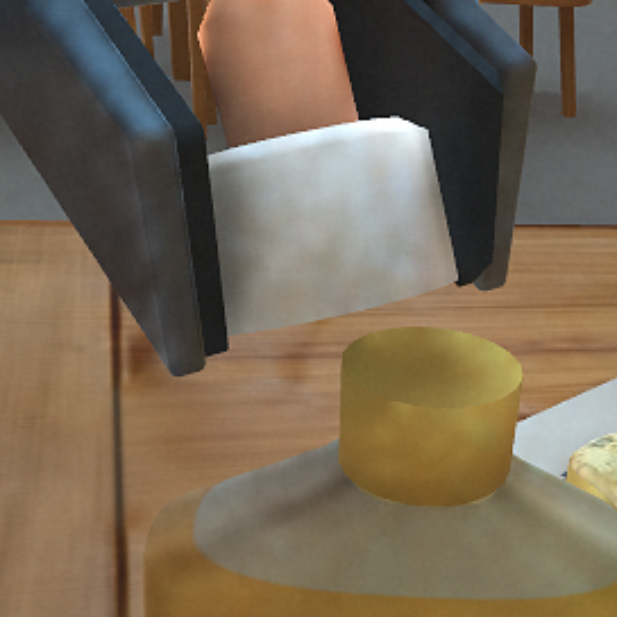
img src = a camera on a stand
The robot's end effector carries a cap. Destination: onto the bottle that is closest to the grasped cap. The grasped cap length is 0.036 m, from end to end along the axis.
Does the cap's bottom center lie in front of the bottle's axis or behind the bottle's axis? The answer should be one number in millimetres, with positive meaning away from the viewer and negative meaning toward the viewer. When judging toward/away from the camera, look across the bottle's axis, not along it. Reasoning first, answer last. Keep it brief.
Bottom at [336, 304], bottle at [432, 364]
Gap along the axis ≈ 11.6 mm
Pushed straight on, it lands at [333, 389]
Its miss has a component of 31.5 px toward the viewer
Scale that way ≈ 3.39 px/mm
Offset = 31.5 / 3.39 = 9.3 mm
Answer: -9.3

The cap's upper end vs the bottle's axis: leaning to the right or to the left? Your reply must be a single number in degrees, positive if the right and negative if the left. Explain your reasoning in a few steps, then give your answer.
Bottom at [336, 304]
30 mm back along its center line: [270, 40]
If it were straight, that would be at [342, 38]
The difference has a component of 79.1 px to the left
At about 9.23 px/mm, that's 79.1 / 9.23 = 8.6 mm
Its upper end leans asin(8.6 / 30) = 17° that way, so its bottom points to the right
Answer: -17

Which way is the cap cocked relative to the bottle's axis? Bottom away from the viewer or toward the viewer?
toward
